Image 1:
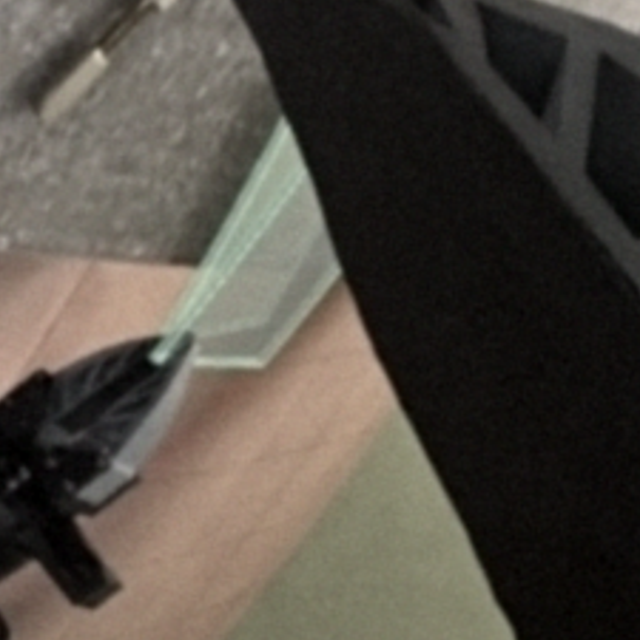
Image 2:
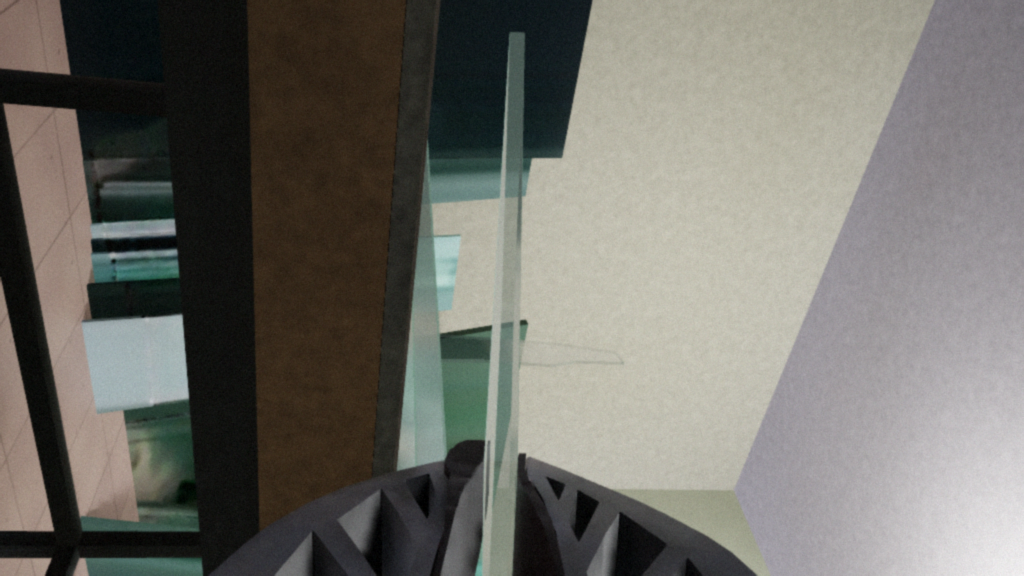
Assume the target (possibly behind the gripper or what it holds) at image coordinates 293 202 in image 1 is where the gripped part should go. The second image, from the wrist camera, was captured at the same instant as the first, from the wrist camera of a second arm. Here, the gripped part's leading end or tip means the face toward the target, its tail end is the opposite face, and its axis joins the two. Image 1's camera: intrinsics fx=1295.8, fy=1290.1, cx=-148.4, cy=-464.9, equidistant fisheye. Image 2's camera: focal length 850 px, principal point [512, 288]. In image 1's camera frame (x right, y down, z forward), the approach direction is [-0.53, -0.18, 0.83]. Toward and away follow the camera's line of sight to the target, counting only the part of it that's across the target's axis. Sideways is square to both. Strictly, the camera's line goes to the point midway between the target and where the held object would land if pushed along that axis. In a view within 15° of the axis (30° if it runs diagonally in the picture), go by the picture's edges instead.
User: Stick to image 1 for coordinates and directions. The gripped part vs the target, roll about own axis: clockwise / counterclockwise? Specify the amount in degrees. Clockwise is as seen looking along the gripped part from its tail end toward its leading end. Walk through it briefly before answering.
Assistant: Across its leading end, its midline runs from [204, 361] to [404, 98]
Matched to the target, that would run from [209, 361] to [400, 97]
So it's rolled about 3° clockwise
Final answer: 3° clockwise
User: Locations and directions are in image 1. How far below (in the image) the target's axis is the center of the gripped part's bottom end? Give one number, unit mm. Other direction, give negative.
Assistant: +10.4
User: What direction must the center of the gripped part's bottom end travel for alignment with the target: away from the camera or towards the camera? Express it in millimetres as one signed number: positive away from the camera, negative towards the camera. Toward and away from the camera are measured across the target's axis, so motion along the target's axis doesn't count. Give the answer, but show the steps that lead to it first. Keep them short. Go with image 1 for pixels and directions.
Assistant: Image 1: leading end at [304, 237], target at [293, 202]
Image 2: leading end at [496, 346], target at [413, 345]
Let g be the gap along the axis, d the offset away from image 1's camera, and s the offset downward in image 1
s ≈ 10.4 mm
In image 1 it looks 13.8 mm out along the axis: 0.91 g + 0.42 d = 13.8
In image 2 it looks -0.5 mm across the axis (down is positive): 0.91 d + 0.42 s = -0.5
Solving: g = 17.6 mm, d = -5.3 mm
Final answer: +5.3
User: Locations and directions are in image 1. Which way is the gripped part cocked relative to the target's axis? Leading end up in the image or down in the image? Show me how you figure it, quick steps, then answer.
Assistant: Leading end at [304, 237]
10 mm back along its center line: [317, 250]
If it were straight, that would be at [320, 247]
The difference has a component of 3.5 px down in the image
At about 2.24 px/mm, that's 3.5 / 2.24 = 1.6 mm
Its tail end leans asin(1.6 / 10) = 9° that way, so its leading end points up in the image
Final answer: up
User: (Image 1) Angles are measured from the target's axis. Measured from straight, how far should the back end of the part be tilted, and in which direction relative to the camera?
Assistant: 5°, away from the camera
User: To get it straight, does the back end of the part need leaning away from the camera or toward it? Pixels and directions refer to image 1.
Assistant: Away from the camera
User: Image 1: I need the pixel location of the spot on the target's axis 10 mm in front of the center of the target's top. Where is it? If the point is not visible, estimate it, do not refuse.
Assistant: [309, 212]
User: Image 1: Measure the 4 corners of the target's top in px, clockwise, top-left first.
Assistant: [325, 50], [408, 62], [262, 328], [162, 344]
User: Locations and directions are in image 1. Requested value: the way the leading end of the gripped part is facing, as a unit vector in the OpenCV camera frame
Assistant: [-0.39, -0.25, 0.89]
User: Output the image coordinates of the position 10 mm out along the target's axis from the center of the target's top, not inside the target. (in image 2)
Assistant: [456, 346]
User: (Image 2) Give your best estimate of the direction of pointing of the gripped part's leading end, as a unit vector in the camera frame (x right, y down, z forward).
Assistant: [-1.00, -0.03, 0.00]
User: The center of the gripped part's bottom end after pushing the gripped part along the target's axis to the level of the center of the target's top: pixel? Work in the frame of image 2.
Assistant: [416, 342]
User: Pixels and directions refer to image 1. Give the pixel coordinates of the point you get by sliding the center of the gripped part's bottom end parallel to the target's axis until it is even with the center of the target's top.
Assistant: [275, 218]
